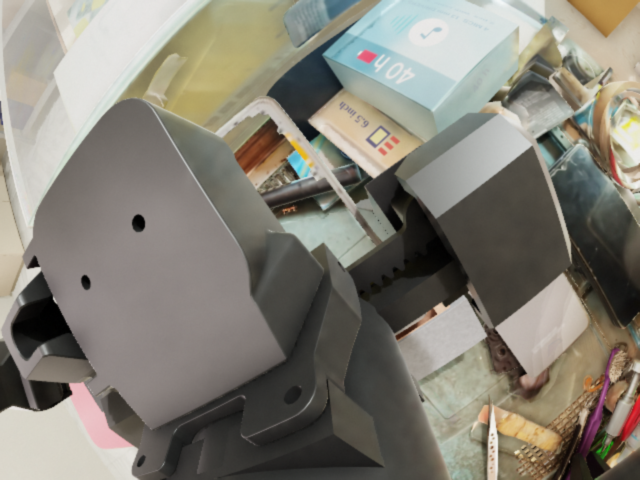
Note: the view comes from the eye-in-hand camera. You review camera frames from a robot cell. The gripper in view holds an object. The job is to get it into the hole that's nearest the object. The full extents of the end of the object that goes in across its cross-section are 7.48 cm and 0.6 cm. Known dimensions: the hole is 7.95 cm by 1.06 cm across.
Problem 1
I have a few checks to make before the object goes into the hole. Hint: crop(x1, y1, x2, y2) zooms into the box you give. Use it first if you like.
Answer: crop(240, 150, 510, 420)
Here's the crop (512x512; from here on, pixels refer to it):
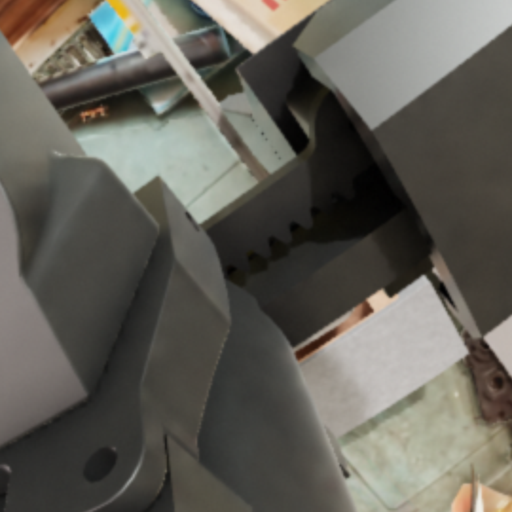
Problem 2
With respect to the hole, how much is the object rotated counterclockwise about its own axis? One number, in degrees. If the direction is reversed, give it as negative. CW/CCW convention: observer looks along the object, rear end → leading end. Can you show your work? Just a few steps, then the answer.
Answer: Across its leading end, its midline runs from (190, 406) to (352, 310)
Matched to the hole, that would run from (190, 408) to (351, 308)
So it's rolled about 1° clockwise
Answer: -1
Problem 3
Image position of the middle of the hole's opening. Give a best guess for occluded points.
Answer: (274, 364)
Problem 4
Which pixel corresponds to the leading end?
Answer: (269, 361)
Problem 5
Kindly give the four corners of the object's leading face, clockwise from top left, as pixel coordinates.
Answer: (189, 401), (349, 305), (355, 315), (190, 412)
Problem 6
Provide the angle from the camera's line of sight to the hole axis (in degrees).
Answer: 53 degrees
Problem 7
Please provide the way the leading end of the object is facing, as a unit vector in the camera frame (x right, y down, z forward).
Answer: [0.60, 0.73, 0.34]
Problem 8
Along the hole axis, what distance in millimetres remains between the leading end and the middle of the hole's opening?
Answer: 2.4 mm
